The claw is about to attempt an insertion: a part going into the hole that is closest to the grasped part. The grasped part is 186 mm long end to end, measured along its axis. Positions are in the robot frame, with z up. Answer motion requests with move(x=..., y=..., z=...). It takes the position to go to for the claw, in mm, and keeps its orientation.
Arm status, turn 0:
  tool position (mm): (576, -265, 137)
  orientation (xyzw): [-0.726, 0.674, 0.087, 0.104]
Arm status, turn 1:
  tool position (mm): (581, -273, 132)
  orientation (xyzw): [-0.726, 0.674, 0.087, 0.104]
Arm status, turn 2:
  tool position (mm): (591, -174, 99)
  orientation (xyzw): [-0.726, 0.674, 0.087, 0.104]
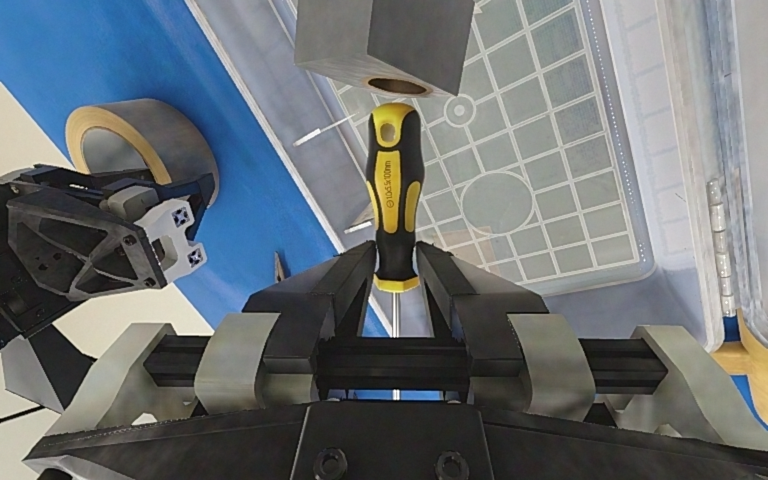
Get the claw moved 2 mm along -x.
move(x=589, y=-174, z=99)
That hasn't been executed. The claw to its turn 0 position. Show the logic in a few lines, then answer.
Now at (591, -174, 99)
Move by (-15, -91, 38)
x: 591 - 15 = 576
y: -174 - 91 = -265
z: 99 + 38 = 137
Final answer: move(x=576, y=-265, z=137)
